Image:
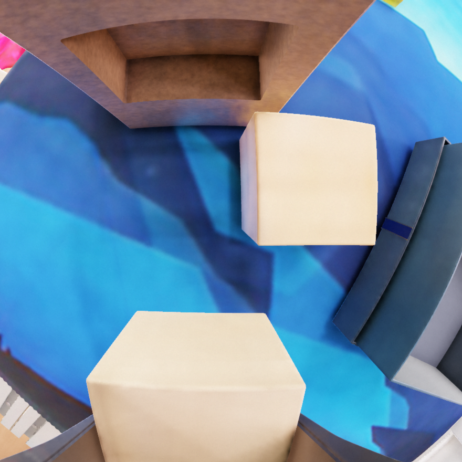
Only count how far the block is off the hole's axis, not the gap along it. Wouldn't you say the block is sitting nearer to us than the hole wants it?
Yes
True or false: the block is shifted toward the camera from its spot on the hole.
True
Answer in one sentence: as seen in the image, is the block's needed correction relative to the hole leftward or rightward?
Its needed correction is leftward.
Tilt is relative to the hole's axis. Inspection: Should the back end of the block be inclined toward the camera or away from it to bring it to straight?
The back end should be inclined 4° away from the camera.
